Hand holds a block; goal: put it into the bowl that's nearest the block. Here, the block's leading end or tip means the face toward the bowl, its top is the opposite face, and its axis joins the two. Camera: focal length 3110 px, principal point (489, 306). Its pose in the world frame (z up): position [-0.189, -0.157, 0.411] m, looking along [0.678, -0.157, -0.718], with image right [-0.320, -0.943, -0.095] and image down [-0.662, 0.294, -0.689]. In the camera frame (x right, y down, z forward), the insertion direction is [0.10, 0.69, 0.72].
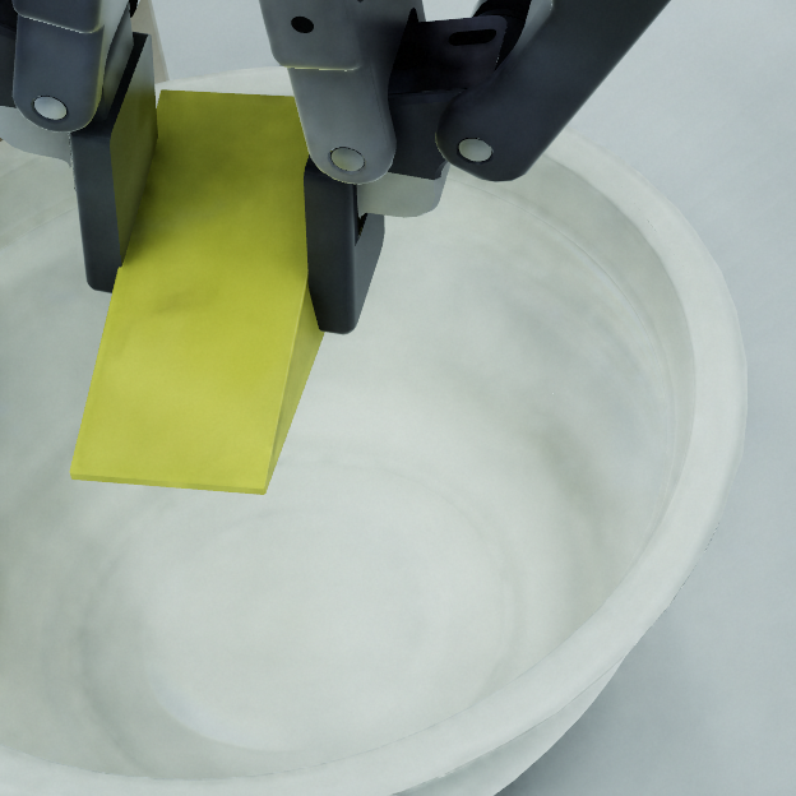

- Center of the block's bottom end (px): (223, 348)
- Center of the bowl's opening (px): (245, 402)
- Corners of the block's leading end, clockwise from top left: (185, 217), (364, 228), (265, 495), (70, 479)
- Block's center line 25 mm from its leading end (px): (197, 220)
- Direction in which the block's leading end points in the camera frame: [0.09, 0.75, 0.65]
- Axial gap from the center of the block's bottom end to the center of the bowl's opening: 12.9 mm
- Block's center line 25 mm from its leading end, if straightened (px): (196, 231)
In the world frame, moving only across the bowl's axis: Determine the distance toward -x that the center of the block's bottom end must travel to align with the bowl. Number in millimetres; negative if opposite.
-0.2
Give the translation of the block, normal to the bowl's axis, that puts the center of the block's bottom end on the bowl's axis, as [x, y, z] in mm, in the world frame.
[0.2, -1.5, 0.0]
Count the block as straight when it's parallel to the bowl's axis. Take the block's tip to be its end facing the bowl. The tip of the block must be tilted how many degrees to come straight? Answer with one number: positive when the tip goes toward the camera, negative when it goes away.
-5°
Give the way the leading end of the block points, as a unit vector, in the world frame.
[-0.09, 0.03, -1.00]
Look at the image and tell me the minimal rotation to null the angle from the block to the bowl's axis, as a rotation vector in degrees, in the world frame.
[-2, -5, 0]
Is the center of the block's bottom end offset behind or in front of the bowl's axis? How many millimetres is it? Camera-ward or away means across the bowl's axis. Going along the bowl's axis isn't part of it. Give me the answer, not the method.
In front, 0.3 mm
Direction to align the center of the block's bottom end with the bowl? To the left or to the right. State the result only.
Right
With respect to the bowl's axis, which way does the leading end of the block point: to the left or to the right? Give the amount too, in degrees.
Left, 1 degree
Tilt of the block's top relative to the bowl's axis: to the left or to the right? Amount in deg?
Right, 1 degree
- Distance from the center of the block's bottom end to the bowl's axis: 1.5 mm
